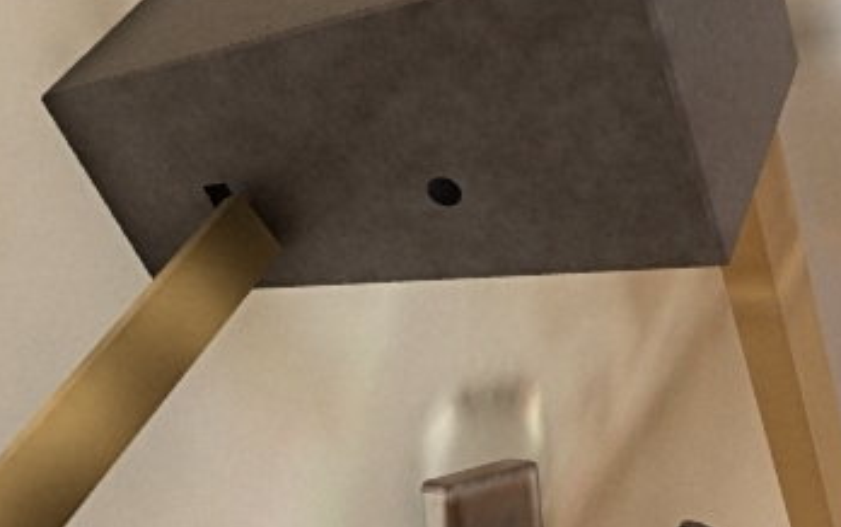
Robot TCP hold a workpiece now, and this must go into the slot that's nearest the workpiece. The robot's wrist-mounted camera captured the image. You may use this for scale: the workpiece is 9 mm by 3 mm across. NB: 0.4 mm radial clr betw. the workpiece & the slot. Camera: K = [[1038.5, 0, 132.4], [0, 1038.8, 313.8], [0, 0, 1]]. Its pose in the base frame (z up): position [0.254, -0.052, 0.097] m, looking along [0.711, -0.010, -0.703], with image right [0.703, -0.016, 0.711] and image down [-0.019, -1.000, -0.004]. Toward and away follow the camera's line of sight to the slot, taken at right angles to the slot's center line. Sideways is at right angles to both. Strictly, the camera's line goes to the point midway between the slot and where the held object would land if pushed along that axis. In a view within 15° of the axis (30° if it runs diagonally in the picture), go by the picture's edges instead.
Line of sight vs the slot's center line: 50.1°
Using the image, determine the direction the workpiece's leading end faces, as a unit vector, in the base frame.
[0.78, 0.63, 0.03]
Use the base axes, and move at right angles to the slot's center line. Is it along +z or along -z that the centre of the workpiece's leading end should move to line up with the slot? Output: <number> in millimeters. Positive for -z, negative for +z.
3.0
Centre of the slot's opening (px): (231, 216)
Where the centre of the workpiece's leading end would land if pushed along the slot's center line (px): (255, 222)
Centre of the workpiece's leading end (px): (253, 224)
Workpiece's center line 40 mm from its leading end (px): (57, 460)
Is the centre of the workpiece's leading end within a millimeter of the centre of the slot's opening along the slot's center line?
Yes
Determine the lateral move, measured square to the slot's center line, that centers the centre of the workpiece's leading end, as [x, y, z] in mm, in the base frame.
[-0.8, 0.9, -3.0]
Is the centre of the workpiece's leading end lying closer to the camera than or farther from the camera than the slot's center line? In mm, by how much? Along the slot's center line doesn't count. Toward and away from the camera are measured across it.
Closer, 1.8 mm
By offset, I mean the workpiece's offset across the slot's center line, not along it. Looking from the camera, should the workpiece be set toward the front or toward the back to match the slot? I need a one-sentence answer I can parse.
It should be set toward the back.
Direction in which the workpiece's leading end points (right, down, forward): [0.56, -0.64, 0.53]
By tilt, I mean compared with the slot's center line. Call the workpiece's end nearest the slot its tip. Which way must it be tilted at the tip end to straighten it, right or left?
left
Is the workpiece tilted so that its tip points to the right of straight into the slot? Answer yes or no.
yes
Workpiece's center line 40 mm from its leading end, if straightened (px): (69, 468)
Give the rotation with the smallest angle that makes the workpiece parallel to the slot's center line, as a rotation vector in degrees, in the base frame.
[-1, 1, 1]
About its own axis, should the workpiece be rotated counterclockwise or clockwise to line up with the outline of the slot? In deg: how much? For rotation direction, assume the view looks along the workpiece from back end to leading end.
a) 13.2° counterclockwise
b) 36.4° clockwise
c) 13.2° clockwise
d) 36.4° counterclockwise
c
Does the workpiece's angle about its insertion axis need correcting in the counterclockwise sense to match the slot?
No.
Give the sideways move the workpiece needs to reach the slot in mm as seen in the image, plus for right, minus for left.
-2.8 mm
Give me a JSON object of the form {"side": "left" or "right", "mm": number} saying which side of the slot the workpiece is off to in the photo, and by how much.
{"side": "right", "mm": 2.8}
